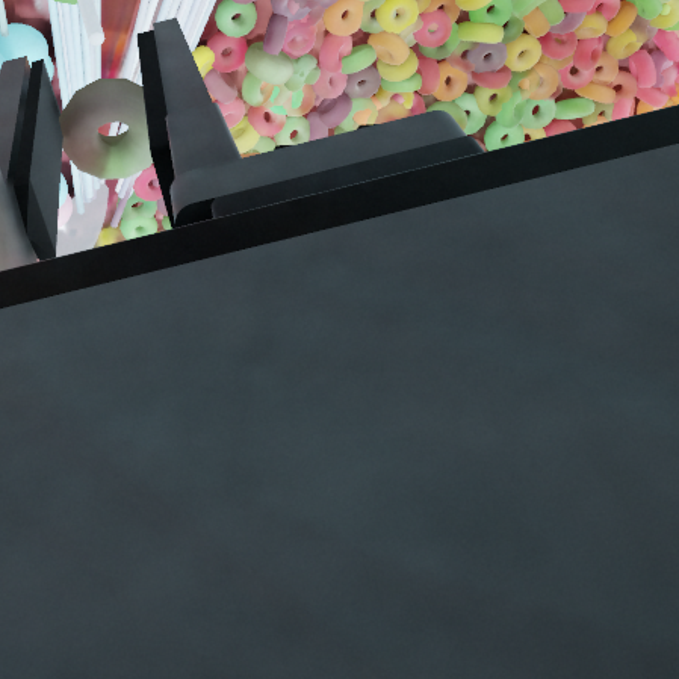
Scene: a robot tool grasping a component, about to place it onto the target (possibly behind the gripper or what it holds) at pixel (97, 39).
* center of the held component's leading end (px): (111, 116)
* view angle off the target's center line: 31°

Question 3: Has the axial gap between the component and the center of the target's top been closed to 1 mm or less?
no
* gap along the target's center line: 28 mm
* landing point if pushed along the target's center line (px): (86, 34)
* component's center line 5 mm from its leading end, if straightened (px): (116, 133)

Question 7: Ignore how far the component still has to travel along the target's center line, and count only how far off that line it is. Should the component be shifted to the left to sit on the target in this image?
No

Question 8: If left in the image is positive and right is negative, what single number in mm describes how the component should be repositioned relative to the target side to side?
-2 mm

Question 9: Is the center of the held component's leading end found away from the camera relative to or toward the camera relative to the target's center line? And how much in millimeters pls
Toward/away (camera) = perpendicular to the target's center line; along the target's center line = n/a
toward, 2 mm

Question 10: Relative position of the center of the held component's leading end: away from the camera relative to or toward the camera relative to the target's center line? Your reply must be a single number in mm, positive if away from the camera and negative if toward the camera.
-2

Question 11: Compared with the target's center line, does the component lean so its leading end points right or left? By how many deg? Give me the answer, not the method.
right, 6°

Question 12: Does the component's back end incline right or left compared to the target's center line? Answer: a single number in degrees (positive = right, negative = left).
-6
